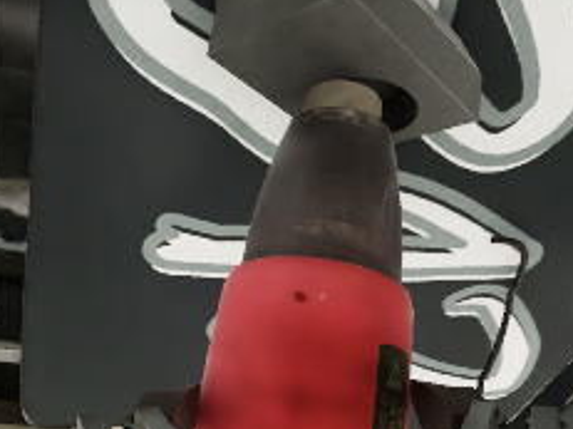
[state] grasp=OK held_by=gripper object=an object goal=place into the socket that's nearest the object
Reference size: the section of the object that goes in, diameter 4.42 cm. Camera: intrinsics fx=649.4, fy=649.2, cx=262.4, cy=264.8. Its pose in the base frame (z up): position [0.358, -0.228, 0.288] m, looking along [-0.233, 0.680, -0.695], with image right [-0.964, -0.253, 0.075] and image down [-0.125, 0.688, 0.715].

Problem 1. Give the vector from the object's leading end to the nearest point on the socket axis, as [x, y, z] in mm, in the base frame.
[-11.4, 6.6, -2.4]
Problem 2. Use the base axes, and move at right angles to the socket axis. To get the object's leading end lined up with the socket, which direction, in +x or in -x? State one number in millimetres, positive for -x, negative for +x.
11.4
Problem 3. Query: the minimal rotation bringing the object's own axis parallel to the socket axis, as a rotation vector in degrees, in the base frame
[-1, 0, 0]
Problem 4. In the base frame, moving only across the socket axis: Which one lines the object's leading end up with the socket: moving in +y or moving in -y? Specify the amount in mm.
+y, 6.6 mm
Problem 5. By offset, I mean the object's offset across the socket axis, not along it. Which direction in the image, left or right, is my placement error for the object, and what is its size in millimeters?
Left, 8.7 mm
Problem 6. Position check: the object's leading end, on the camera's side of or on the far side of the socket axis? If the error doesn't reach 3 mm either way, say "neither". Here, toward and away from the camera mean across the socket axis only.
Camera's side
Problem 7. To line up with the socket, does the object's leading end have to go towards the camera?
No
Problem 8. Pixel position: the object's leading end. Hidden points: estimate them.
(343, 101)
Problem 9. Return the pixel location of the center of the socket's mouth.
(363, 108)
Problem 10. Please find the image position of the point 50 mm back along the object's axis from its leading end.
(328, 210)
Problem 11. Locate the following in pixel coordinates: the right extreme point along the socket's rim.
(417, 114)
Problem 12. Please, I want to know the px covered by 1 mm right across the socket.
2.3
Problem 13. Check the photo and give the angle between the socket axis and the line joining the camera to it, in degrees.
58.5 deg
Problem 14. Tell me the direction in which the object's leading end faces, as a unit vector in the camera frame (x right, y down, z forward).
[0.15, -0.94, 0.31]
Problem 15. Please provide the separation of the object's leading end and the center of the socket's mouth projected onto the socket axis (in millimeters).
3.9 mm
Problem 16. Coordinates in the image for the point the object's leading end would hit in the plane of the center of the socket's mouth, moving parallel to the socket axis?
(344, 93)
